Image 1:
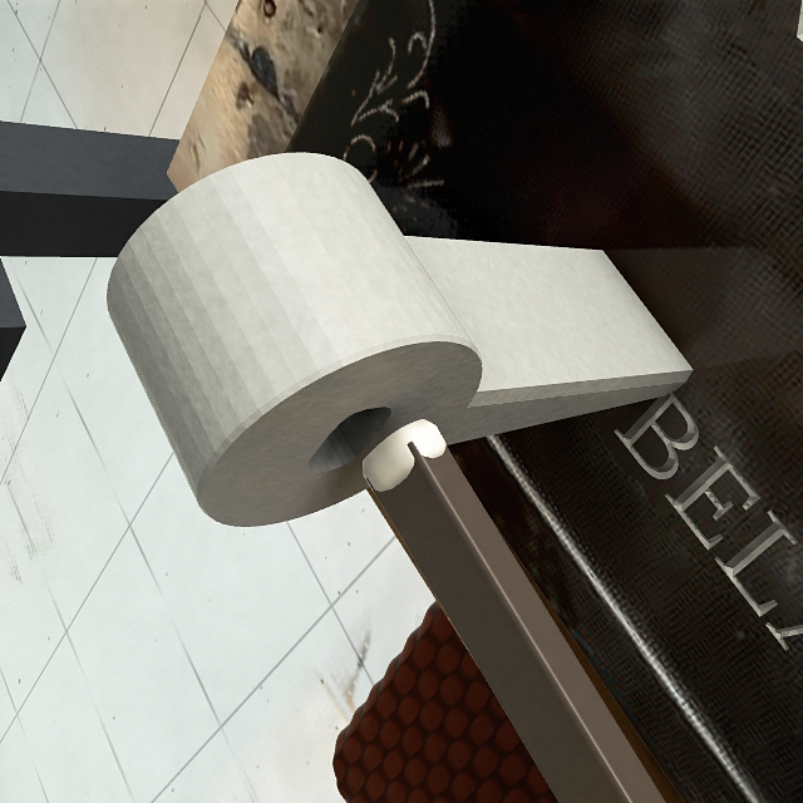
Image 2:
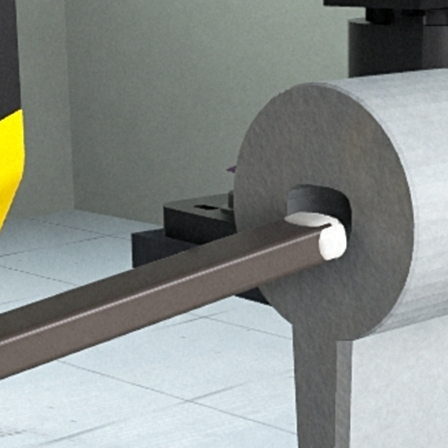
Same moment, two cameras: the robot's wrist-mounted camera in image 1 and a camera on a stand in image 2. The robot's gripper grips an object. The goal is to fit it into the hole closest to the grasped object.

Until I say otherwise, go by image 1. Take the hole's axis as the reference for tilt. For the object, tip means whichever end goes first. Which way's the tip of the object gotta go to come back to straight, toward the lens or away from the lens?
Away
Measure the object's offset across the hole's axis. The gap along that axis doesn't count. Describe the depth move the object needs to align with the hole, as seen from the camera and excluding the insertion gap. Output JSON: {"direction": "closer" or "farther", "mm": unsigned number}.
{"direction": "farther", "mm": 2.3}
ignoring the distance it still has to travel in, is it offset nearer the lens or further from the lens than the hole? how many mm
nearer the lens, 2.3 mm
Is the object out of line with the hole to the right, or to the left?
right
